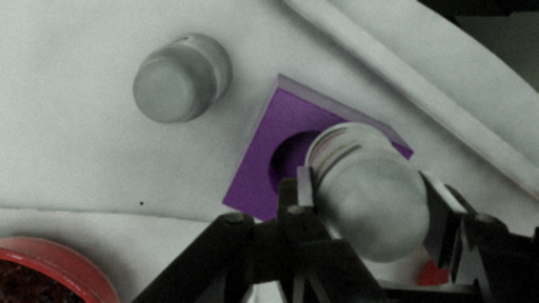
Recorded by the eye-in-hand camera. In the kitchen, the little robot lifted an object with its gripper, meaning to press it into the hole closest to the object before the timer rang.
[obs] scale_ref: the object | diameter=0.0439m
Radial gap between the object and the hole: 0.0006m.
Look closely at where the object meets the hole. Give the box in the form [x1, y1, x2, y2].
[190, 53, 440, 303]
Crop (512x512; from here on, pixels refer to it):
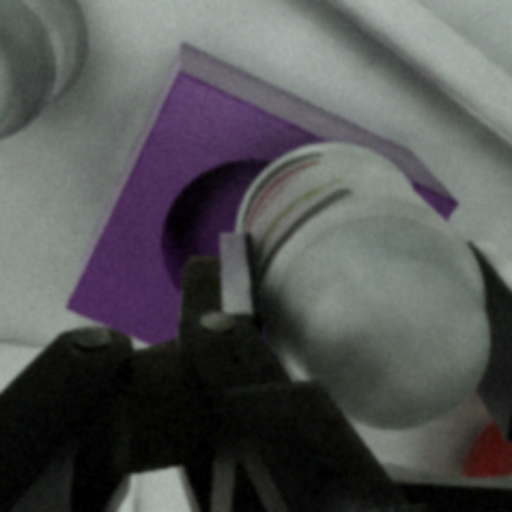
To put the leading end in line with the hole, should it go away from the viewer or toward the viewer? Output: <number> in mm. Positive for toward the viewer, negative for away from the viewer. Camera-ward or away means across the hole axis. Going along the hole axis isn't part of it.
-2.5
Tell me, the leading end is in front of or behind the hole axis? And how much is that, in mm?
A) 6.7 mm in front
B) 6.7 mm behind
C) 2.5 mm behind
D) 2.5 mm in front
D
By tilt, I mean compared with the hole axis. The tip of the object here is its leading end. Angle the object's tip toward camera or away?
toward
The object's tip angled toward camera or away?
away
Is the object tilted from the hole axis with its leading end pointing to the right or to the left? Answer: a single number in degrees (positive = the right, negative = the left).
-2
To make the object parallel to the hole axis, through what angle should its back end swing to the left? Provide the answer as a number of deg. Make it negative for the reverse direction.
2
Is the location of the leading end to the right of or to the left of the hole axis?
right
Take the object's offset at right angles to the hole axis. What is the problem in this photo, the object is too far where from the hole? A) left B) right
B
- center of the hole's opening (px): (249, 244)
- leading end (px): (328, 233)
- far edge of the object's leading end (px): (351, 317)
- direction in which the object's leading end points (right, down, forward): [0.04, -0.22, 0.97]
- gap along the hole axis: 11.8 mm
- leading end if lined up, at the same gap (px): (253, 263)
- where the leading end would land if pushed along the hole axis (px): (320, 215)
